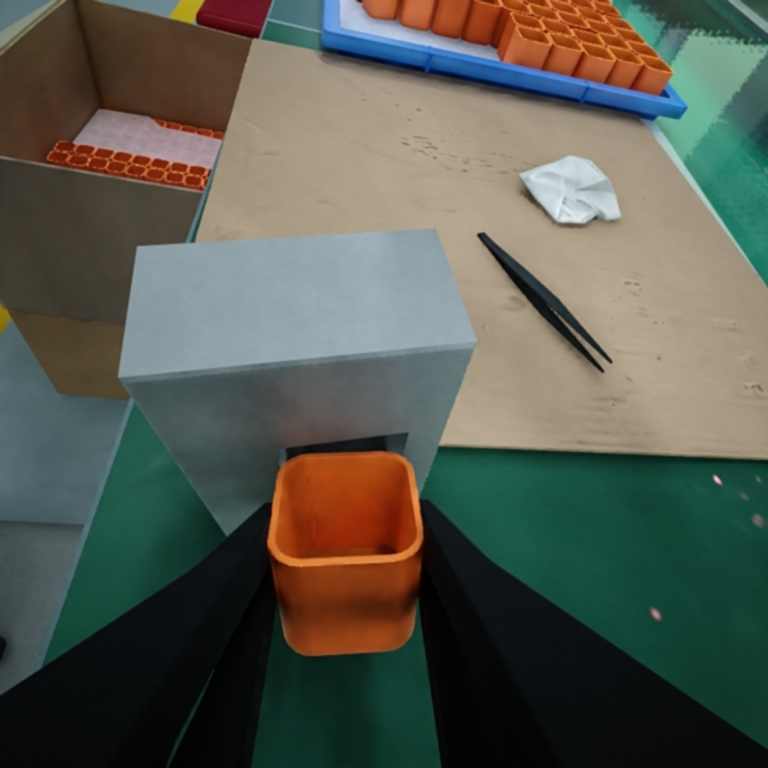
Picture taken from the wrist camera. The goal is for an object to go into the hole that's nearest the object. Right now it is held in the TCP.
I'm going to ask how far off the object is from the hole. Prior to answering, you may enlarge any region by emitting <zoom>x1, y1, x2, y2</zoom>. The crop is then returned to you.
<zoom>180, 440, 450, 710</zoom>
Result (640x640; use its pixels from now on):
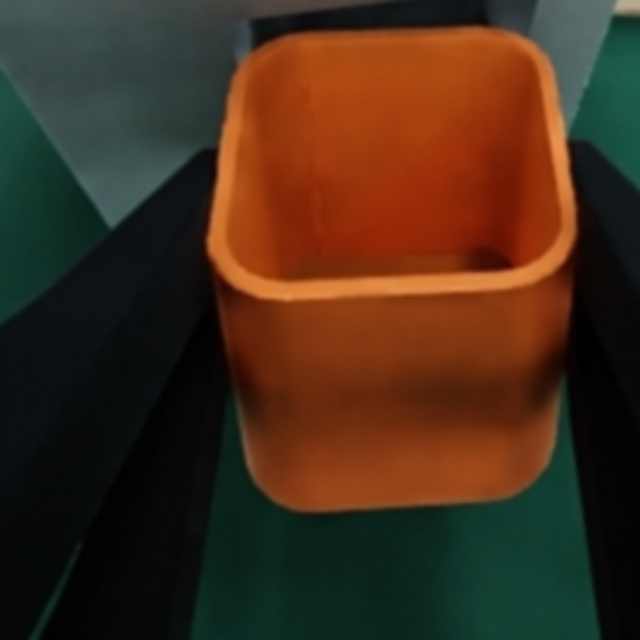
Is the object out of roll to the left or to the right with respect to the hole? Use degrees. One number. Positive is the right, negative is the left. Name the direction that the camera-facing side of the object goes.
0
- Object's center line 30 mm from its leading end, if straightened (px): [439, 436]
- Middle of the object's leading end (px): [396, 144]
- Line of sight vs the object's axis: 46°
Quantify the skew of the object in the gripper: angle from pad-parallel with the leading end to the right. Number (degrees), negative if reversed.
-1
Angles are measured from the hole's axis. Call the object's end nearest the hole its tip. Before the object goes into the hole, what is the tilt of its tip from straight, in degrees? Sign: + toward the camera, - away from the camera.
-24°
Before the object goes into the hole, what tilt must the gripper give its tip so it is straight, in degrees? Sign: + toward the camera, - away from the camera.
+24°
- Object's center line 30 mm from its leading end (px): [399, 392]
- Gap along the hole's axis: 9 mm
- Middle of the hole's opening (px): [387, 72]
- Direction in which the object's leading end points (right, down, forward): [-0.07, -0.54, 0.84]
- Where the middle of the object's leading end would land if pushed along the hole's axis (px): [386, 73]
